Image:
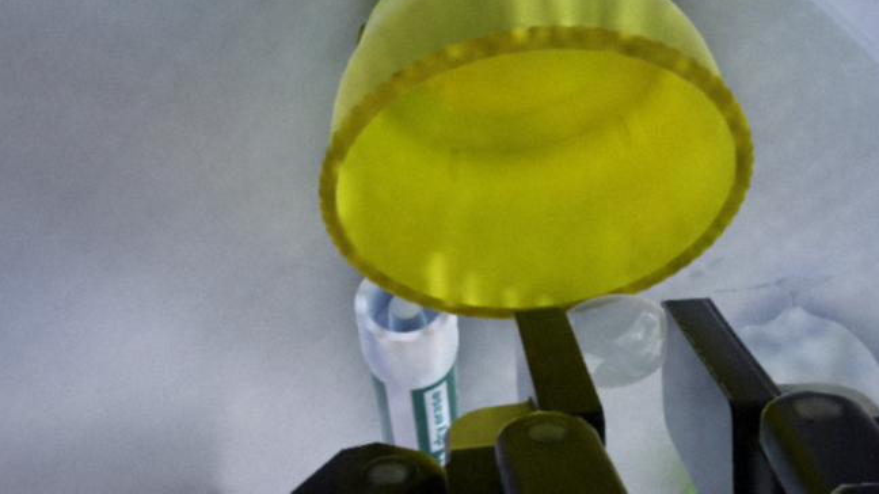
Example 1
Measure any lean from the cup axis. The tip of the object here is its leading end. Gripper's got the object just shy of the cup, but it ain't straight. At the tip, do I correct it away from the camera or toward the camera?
Toward
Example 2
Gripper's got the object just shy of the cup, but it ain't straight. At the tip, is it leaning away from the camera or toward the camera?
Away
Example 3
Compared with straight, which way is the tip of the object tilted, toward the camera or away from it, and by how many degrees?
Away from the camera, 3.5°
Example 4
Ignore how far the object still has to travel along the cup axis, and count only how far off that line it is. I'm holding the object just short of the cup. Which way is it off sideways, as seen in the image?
Right.
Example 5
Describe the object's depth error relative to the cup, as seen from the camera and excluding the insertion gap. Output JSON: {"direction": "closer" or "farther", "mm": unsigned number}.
{"direction": "farther", "mm": 29.4}
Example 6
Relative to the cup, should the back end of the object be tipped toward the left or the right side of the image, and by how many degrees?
Toward the left side, 1.8 degrees
